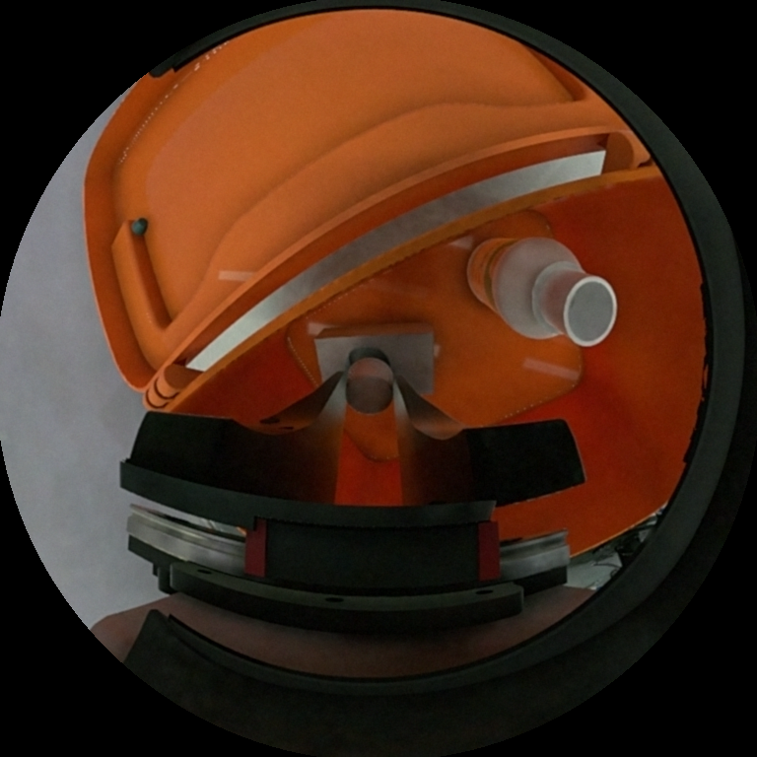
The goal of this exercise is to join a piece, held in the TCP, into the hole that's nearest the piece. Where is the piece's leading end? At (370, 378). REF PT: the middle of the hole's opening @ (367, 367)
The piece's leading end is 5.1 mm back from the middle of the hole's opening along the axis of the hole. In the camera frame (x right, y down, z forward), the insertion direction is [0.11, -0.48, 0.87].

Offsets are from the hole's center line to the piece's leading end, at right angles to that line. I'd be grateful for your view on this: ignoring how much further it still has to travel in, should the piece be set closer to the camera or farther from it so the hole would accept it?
closer

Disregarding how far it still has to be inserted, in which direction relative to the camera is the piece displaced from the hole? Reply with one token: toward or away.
away

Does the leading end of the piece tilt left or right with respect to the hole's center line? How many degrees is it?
left, 6 deg

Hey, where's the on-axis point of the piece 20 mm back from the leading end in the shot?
(368, 396)

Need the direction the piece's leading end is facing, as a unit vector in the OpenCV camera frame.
[0.01, -0.49, 0.87]

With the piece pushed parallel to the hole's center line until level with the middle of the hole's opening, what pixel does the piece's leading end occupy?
(371, 374)

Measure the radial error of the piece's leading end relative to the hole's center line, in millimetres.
5.5 mm
